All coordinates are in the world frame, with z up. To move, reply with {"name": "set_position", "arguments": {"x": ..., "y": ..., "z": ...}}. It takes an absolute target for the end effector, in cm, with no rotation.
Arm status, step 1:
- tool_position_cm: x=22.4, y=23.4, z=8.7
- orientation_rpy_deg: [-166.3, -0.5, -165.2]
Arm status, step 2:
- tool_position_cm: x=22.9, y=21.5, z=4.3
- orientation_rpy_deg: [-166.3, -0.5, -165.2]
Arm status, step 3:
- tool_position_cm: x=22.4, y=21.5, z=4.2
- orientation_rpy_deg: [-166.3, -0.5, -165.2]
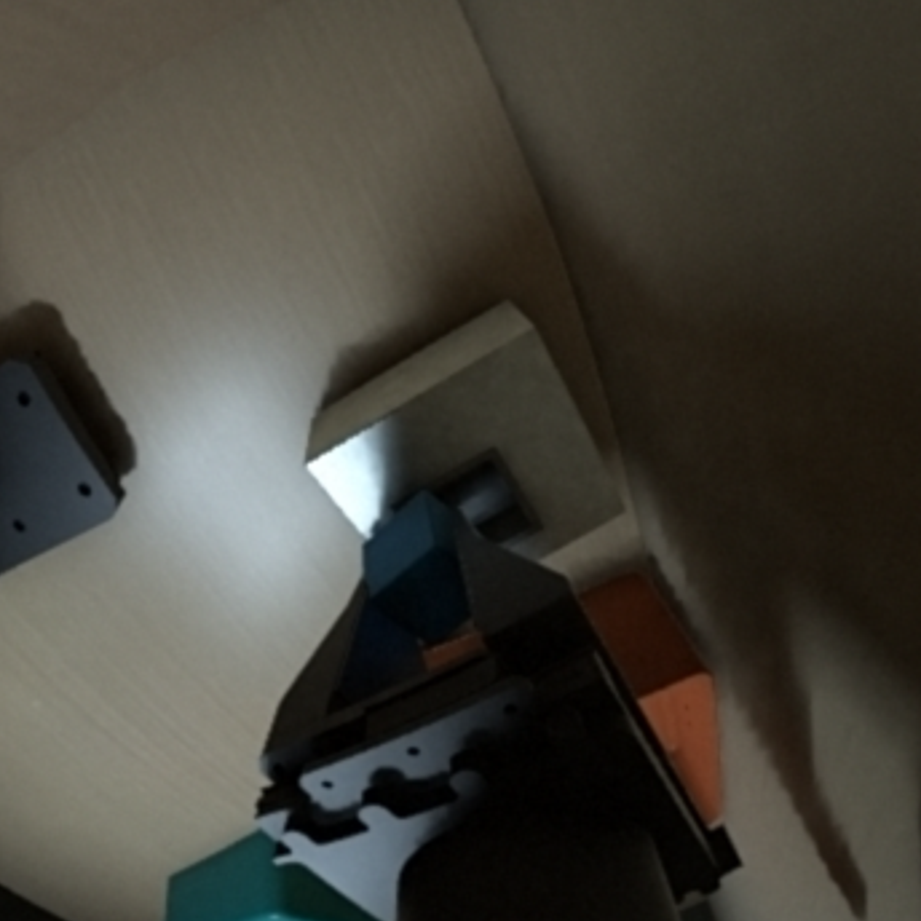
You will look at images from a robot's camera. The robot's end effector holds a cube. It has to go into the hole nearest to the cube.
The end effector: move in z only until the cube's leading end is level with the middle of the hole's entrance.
{"name": "set_position", "arguments": {"x": 22.4, "y": 21.5, "z": 3.9}}

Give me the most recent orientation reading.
[-166.3, -0.5, -165.2]
